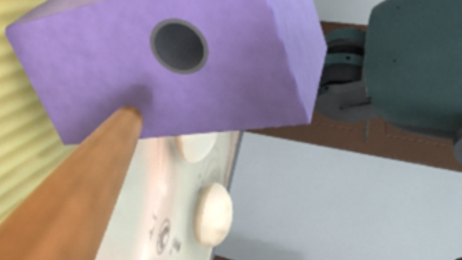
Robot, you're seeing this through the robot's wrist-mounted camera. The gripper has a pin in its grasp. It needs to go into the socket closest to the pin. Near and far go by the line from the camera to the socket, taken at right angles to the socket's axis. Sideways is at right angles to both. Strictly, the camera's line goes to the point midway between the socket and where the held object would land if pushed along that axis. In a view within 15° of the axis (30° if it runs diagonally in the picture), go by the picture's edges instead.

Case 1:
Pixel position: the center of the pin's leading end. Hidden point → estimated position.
(130, 117)
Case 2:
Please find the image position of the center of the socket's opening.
(178, 47)
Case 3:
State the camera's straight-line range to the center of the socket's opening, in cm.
15.0 cm
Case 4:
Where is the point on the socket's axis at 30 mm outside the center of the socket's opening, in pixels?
(137, 99)
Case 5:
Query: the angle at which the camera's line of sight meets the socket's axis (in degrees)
35.8°
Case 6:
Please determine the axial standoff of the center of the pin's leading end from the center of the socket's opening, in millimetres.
30.1 mm
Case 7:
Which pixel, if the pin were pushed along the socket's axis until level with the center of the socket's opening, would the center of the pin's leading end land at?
(171, 63)
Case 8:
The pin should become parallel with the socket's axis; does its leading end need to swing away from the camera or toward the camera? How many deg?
Toward, 7.0°
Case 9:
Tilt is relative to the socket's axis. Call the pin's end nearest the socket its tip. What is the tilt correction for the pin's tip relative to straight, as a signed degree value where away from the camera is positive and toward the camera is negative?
-7.0°
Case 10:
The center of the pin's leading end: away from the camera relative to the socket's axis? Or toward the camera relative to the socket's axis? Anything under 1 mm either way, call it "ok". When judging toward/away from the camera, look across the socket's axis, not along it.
Away
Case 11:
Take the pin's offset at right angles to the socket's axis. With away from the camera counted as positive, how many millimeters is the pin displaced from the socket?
6.8 mm
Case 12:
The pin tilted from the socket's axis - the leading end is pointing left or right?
Left
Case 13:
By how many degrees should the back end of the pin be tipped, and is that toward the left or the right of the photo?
2.8°, toward the left.
